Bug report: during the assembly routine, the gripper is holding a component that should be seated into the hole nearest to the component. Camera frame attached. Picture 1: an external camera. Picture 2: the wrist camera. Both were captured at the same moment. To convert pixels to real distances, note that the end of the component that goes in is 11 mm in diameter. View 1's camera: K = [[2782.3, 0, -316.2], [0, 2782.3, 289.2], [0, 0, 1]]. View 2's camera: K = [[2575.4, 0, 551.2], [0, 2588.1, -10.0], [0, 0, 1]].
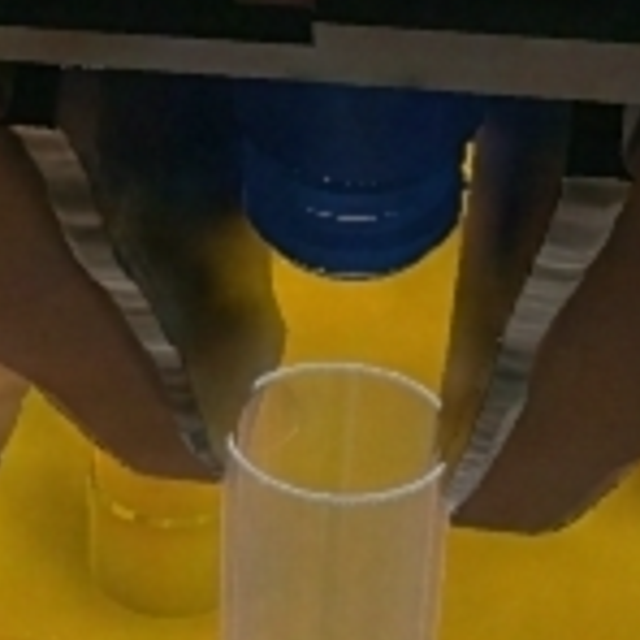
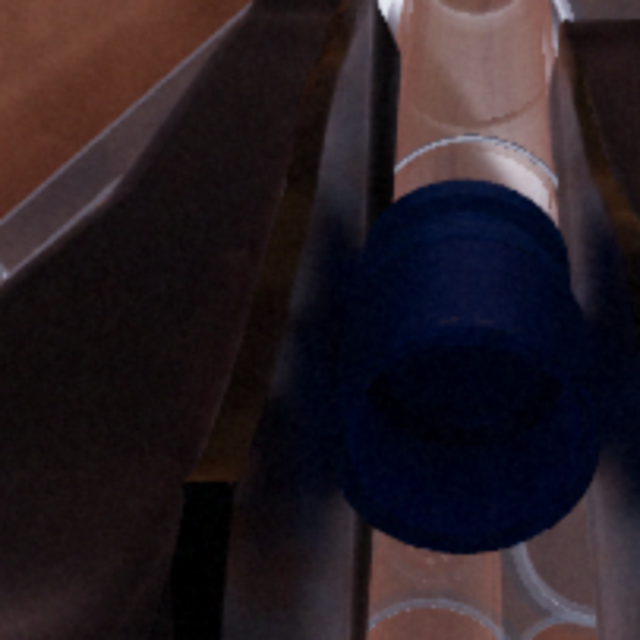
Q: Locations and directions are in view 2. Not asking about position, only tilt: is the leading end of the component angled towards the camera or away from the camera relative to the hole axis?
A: towards

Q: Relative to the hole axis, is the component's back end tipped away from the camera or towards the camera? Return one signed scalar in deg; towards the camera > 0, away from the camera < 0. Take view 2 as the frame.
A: -12

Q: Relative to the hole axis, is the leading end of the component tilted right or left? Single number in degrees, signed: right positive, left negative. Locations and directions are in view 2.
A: -1

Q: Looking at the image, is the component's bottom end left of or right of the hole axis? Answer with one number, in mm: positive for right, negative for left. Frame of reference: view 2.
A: 0

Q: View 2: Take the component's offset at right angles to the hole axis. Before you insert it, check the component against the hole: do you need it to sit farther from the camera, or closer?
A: Farther

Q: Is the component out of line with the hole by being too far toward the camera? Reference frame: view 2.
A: Yes
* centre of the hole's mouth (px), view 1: [339, 430]
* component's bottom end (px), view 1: [351, 216]
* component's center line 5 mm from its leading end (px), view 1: [355, 146]
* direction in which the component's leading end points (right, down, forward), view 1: [0.14, 0.69, 0.71]
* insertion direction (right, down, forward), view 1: [0.09, 0.82, 0.57]
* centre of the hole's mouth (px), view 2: [470, 236]
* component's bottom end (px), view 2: [464, 255]
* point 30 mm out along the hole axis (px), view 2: [461, 458]
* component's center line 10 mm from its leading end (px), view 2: [464, 363]
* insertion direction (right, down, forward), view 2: [-0.02, -0.25, 0.97]
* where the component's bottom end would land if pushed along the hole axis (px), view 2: [467, 185]
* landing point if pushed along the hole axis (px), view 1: [342, 395]

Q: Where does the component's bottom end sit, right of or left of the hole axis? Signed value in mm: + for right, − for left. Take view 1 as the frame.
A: 0

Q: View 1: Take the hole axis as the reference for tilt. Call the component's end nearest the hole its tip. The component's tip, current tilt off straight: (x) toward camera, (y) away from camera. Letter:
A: y

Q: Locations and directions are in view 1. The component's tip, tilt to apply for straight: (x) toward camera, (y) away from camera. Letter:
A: x
